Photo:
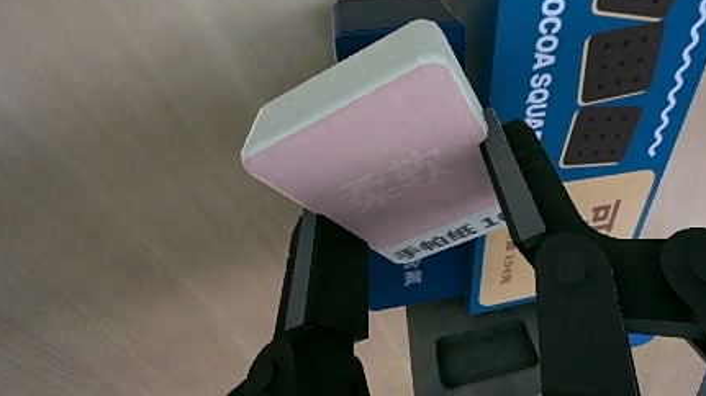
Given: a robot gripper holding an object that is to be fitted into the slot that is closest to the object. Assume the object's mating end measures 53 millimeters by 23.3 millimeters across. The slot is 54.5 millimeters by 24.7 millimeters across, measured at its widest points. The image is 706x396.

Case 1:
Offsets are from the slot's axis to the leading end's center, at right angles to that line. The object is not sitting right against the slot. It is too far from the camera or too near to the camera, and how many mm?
Too near to the camera, by 8.1 mm.
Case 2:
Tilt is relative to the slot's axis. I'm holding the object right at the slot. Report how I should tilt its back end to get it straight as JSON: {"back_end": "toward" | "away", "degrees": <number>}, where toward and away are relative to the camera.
{"back_end": "away", "degrees": 15}
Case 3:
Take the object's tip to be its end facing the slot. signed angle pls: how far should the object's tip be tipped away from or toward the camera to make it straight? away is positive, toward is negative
-15°
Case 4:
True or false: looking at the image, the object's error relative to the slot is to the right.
False
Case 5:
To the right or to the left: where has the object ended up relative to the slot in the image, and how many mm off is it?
To the left, 11.4 mm
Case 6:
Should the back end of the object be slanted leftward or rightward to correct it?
It should be slanted rightward.
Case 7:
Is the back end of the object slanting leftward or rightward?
It slants leftward.
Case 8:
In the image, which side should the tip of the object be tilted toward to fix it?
Left
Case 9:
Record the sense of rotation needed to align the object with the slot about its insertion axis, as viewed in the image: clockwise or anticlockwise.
anticlockwise
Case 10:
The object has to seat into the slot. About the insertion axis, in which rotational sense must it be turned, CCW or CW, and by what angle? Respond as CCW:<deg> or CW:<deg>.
CCW:5
